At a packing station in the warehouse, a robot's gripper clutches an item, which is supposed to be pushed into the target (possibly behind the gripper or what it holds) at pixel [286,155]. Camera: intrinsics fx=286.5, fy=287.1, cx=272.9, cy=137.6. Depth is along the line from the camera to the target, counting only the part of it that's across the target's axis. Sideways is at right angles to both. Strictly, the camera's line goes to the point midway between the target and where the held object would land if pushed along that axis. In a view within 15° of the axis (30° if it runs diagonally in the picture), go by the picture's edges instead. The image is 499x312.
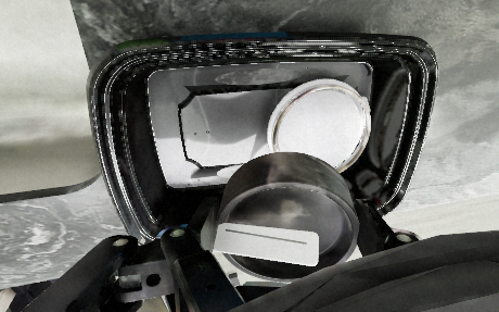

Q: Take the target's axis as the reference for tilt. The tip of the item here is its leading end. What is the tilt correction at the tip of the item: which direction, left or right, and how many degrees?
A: Left, 16°
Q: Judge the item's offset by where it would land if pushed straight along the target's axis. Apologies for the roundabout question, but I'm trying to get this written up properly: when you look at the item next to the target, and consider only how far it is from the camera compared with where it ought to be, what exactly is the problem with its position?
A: It's too far from the camera
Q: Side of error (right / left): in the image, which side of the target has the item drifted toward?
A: Left
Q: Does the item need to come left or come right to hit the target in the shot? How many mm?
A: Right, 14 mm
